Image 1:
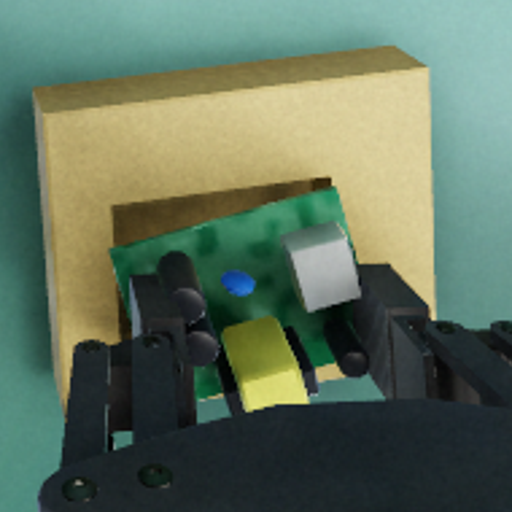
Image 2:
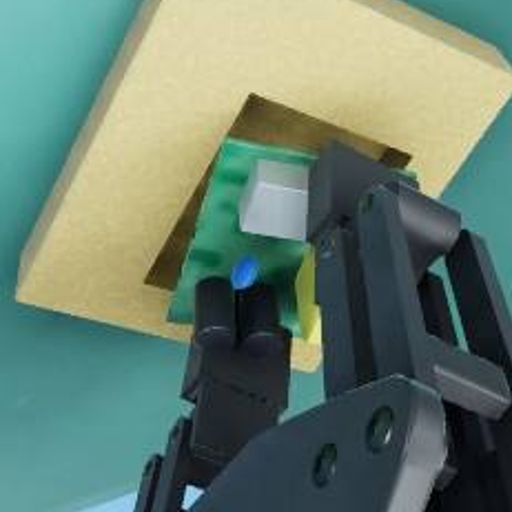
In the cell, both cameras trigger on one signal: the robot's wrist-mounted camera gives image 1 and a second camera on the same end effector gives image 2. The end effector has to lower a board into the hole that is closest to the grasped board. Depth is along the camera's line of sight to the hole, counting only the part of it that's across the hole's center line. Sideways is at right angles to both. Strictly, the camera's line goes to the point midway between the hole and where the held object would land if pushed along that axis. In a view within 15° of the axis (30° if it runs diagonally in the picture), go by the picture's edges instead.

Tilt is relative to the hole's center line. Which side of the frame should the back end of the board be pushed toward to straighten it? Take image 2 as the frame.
Right
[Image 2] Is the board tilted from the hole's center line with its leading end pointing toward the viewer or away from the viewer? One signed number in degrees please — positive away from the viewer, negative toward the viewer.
-5
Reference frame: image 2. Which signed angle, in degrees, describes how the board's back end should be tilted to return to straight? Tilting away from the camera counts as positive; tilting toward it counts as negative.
-5°
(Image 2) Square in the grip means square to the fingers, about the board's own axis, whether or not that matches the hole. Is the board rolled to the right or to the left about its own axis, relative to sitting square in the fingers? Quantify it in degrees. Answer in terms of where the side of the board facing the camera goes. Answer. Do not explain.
Left, 13 degrees
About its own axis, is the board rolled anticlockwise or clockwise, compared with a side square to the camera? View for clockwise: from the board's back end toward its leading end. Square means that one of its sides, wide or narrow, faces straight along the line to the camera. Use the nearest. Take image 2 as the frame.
Clockwise
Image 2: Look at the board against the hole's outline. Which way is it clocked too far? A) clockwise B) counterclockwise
B
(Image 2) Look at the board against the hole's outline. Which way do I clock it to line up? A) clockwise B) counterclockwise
A
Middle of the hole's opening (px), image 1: [226, 271]
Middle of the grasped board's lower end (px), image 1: [244, 297]
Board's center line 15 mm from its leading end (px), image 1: [263, 344]
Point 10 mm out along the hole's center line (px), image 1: [243, 299]
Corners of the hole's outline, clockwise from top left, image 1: [111, 205], [331, 175], [337, 333], [121, 367]
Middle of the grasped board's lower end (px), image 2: [285, 248]
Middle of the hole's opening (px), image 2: [276, 220]
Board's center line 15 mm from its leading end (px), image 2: [291, 308]
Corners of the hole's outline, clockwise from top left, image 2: [250, 92], [413, 155], [298, 325], [142, 283]
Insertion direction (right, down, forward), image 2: [-0.20, -0.54, 0.82]
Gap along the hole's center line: 9.4 mm
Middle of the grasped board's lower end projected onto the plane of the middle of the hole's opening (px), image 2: [277, 218]
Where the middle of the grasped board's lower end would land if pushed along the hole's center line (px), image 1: [228, 271]
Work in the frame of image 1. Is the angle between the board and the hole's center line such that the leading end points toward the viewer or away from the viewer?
Away
